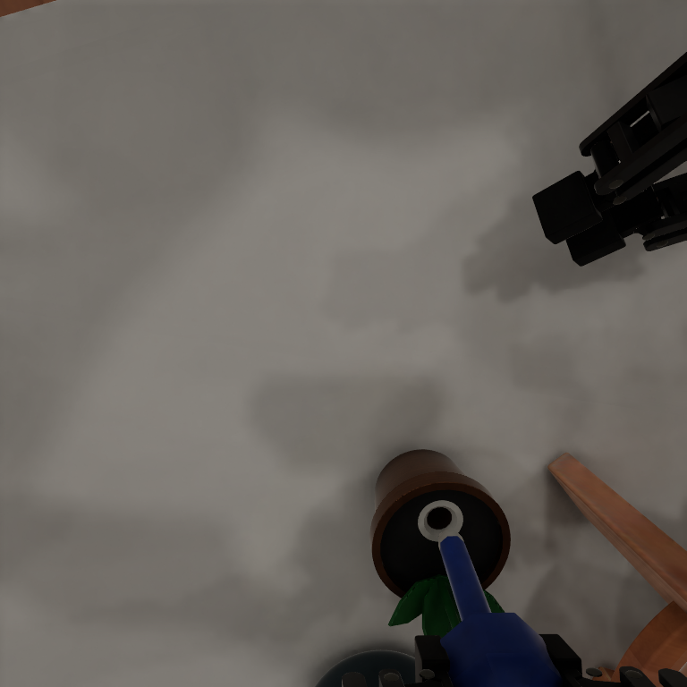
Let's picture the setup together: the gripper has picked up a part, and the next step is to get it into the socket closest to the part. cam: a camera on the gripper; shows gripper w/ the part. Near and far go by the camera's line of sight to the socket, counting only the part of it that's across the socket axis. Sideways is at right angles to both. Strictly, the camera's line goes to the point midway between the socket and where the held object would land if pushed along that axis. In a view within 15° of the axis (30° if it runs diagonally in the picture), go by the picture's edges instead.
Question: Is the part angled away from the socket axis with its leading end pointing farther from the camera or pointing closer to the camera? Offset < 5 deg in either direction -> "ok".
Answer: ok
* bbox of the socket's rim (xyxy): [425, 507, 455, 535]
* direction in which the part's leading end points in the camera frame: [-0.01, -0.22, 0.97]
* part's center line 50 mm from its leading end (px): (477, 620)
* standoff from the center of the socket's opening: 24 mm
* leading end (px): (448, 537)
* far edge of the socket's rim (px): (446, 534)
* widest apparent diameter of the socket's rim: 31 px
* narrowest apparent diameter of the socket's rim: 28 px
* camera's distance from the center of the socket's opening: 27.8 cm
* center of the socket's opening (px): (440, 521)
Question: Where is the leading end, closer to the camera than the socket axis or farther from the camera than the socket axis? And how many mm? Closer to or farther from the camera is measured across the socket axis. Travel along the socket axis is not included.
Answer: closer, 7 mm
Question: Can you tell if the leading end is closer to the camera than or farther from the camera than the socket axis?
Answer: closer
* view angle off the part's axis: 34.0 deg
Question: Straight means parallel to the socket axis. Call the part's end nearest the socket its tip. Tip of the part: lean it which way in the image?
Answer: Left
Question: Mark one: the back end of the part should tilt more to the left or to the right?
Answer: right
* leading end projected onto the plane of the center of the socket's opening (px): (436, 508)
